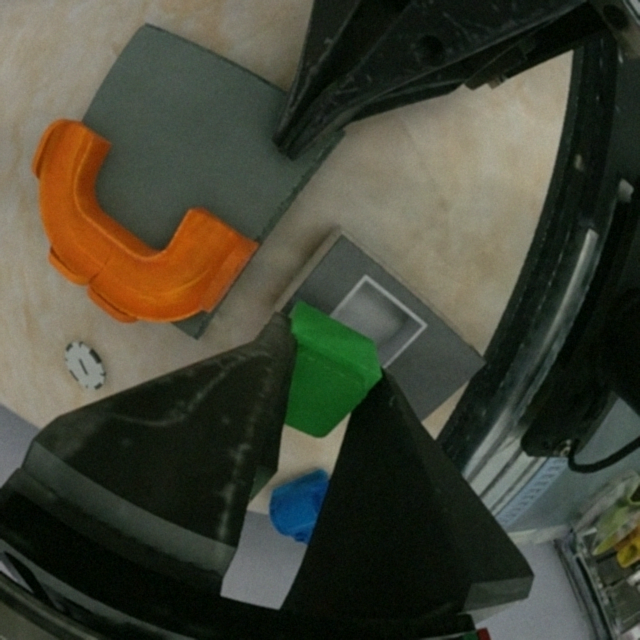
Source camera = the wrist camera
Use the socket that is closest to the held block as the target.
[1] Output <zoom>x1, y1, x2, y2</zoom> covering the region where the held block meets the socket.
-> <zoom>90, 150, 430, 490</zoom>
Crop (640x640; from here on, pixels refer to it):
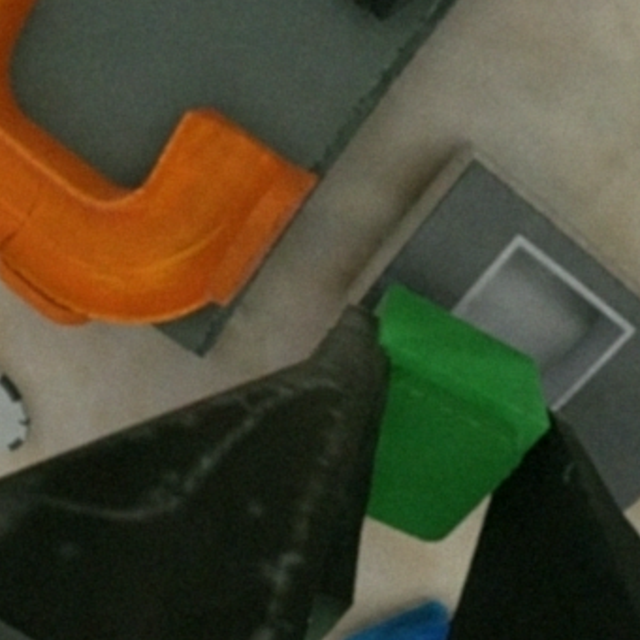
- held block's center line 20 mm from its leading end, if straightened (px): (414, 446)
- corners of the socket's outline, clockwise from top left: (520, 242), (626, 331), (525, 433), (418, 358)
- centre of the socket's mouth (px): (523, 345)
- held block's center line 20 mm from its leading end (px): (412, 453)
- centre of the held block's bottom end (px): (420, 383)
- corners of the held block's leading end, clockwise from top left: (394, 277), (535, 358), (441, 469), (313, 404)
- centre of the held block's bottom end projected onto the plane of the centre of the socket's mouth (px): (424, 344)
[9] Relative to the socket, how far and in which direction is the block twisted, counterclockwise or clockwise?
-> It's twisted 6° counterclockwise.
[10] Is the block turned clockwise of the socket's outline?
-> No.
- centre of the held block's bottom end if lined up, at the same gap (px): (533, 383)
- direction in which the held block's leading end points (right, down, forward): [0.04, -0.47, 0.88]
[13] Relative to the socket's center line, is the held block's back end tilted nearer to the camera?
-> no
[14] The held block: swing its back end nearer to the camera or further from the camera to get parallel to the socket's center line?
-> nearer
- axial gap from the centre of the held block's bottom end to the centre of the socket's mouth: 16.5 mm
